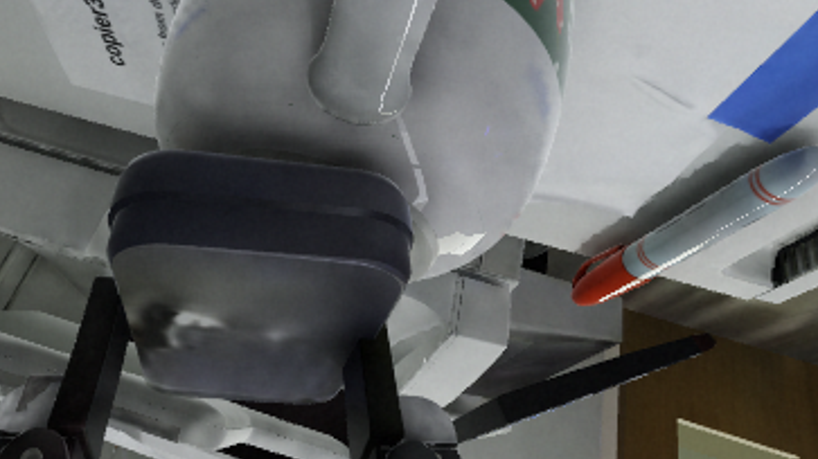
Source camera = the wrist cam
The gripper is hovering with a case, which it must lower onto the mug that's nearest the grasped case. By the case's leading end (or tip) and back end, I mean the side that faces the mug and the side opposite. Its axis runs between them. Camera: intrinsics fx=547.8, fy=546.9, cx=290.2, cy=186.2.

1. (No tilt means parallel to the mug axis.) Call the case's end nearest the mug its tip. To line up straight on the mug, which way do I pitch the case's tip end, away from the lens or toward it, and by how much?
Toward the lens, 9°
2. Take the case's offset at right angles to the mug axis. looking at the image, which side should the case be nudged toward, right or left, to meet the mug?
right
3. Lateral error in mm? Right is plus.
-9.6 mm
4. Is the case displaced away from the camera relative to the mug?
Yes
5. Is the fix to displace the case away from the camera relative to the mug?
No
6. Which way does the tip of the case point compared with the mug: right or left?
Left
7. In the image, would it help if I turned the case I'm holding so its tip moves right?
Yes
